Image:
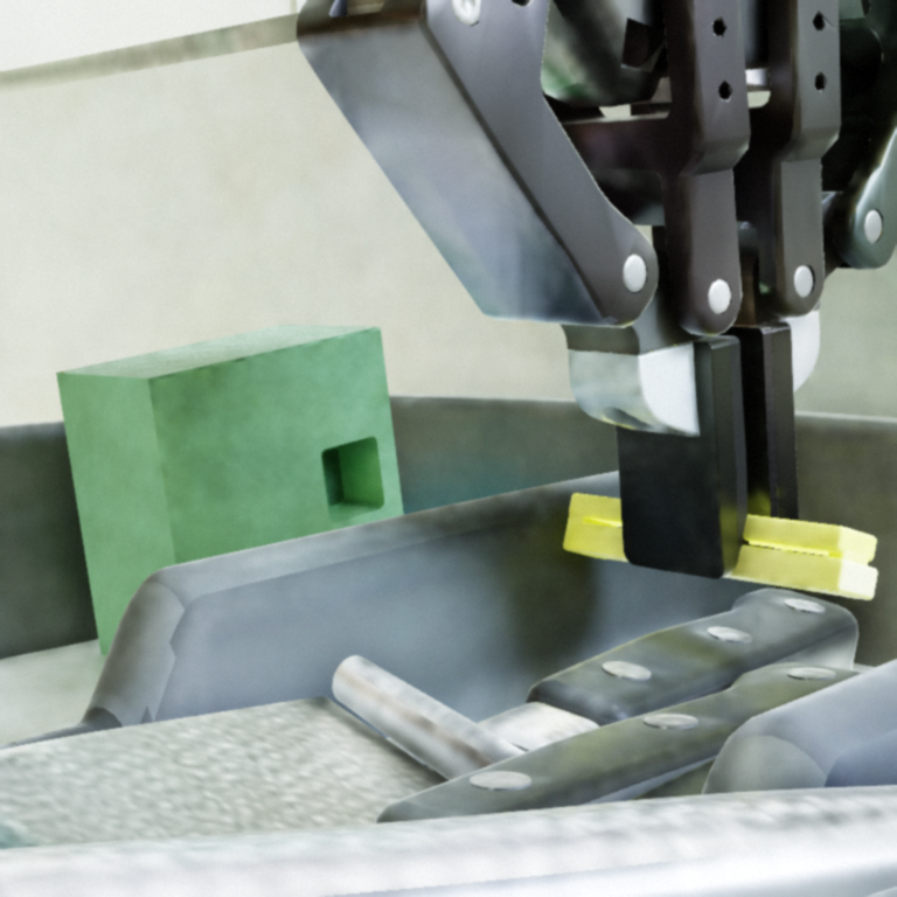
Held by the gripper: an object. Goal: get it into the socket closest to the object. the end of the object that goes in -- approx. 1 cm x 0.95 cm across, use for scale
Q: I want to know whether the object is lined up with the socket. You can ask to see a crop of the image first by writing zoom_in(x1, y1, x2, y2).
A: zoom_in(200, 220, 640, 660)
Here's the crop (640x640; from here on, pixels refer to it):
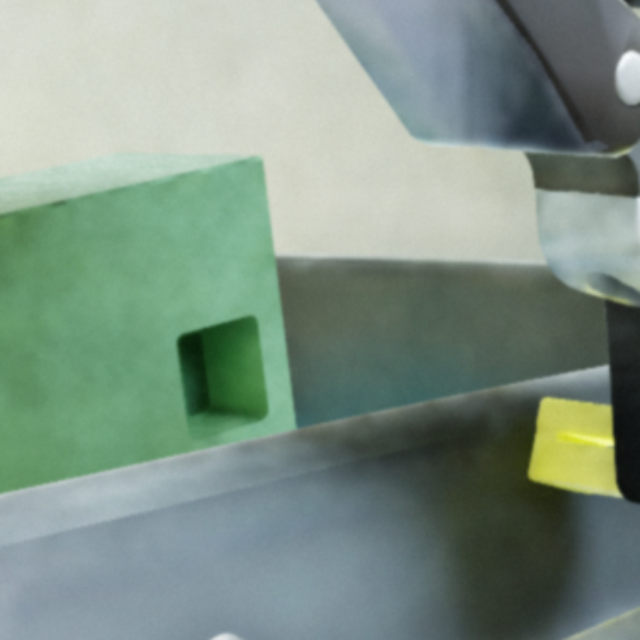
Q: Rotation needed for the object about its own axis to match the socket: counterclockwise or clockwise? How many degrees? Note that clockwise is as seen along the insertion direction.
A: 24.3° counterclockwise
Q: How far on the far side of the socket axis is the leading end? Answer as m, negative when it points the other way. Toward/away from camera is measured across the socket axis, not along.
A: 0.000
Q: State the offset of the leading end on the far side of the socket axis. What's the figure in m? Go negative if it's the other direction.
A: 0.000
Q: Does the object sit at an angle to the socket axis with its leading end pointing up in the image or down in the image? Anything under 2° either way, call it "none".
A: none
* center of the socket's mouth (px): (223, 377)
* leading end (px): (557, 444)
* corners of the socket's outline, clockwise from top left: (175, 335), (256, 313), (269, 418), (189, 442)
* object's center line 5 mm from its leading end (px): (588, 448)
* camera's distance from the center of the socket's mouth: 35.8 cm
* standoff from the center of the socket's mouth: 0.063 m
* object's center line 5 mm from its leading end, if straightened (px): (588, 448)
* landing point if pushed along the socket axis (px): (222, 400)
